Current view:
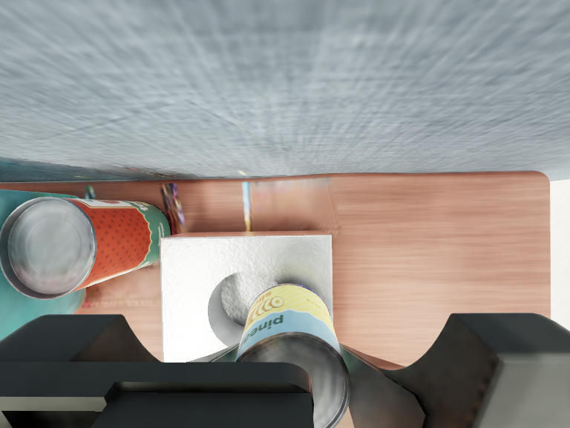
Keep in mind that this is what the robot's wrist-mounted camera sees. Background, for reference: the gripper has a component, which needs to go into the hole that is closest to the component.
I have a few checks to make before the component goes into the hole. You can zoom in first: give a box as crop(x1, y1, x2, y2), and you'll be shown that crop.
crop(140, 128, 440, 428)
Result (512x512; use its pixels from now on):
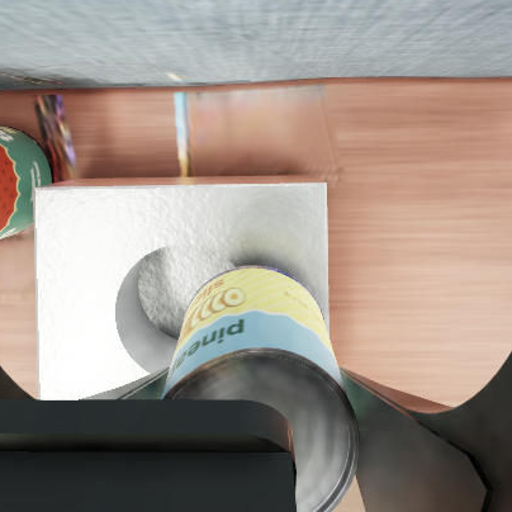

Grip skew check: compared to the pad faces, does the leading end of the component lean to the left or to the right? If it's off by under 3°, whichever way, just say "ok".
ok

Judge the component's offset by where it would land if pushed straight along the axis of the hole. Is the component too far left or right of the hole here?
right

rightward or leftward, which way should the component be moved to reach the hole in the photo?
leftward

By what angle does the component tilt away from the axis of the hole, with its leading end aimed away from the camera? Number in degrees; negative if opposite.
-6.9

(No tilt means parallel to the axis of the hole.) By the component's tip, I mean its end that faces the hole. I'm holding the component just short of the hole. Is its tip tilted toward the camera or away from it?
Toward the camera.

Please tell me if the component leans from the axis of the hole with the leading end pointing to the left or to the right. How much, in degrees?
Left, 1.9°

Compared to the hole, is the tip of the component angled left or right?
Left.

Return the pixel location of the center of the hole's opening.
(183, 313)

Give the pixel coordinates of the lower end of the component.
(253, 332)

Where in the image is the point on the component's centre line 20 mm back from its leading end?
(253, 365)

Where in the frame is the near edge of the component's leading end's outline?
(269, 266)

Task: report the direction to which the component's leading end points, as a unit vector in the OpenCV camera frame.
[0.02, -0.14, 0.99]

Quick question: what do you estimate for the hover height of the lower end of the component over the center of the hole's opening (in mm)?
5 mm

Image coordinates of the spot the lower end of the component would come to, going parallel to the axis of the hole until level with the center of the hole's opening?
(254, 326)

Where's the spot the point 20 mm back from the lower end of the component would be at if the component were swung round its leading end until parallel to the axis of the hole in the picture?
(253, 359)
